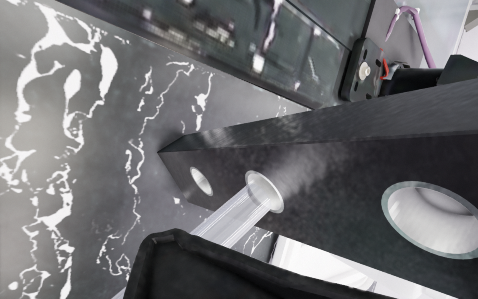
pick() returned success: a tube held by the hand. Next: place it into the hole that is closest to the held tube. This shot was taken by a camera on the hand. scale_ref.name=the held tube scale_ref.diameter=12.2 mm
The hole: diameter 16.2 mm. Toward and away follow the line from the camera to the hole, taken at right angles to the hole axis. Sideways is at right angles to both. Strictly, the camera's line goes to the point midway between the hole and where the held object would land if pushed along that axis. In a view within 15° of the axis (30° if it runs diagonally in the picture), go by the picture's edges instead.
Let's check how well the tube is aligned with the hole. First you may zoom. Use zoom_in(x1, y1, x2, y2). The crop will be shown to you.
zoom_in(200, 120, 330, 250)
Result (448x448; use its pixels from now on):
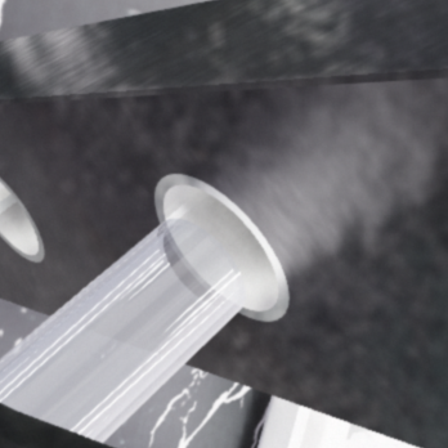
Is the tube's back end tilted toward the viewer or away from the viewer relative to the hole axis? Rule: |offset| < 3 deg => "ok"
toward
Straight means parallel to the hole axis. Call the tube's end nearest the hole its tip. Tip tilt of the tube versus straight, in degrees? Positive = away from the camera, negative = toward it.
+5.7°
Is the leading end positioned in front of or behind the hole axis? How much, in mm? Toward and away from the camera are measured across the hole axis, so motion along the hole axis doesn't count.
2 mm behind
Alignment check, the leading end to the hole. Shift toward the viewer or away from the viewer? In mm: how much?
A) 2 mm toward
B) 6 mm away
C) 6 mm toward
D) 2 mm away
A
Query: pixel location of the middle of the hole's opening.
(218, 248)
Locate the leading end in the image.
(200, 266)
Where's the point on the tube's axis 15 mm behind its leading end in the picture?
(101, 355)
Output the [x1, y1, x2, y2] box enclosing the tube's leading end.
[157, 218, 245, 313]
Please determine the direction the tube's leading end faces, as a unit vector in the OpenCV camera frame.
[0.68, -0.49, 0.55]
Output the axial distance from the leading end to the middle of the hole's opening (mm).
2
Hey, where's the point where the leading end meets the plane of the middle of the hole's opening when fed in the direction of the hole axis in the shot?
(212, 255)
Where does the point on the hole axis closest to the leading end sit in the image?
(205, 260)
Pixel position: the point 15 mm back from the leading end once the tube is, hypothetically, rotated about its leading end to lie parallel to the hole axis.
(96, 358)
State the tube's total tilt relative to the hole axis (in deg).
5.7
